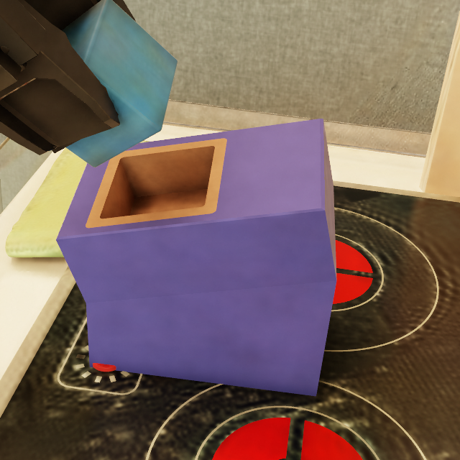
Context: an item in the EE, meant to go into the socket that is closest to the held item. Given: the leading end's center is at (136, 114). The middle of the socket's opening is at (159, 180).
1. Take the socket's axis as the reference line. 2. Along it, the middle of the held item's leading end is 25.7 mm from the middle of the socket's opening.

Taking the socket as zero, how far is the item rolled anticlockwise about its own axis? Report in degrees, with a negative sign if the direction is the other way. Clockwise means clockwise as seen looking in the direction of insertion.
-9
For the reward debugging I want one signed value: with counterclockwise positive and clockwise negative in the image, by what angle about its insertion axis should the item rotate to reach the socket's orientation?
9°
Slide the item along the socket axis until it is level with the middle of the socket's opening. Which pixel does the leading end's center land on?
(159, 181)
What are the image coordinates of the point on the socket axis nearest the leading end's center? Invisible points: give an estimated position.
(137, 113)
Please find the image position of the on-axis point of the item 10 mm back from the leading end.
(112, 94)
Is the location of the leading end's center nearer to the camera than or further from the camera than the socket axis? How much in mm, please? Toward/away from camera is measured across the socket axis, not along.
Nearer, 1 mm
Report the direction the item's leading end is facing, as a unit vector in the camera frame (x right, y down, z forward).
[0.65, 0.50, 0.57]
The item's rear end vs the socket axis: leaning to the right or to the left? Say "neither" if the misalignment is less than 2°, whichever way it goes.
Left
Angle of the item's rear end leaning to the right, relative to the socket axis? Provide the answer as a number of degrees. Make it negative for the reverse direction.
-30
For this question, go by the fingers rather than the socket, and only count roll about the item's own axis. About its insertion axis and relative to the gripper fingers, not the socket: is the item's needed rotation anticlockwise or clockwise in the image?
anticlockwise
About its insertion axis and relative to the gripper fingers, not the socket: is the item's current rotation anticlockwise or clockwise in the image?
clockwise
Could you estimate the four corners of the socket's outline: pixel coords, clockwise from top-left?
(120, 157), (215, 145), (204, 207), (99, 219)
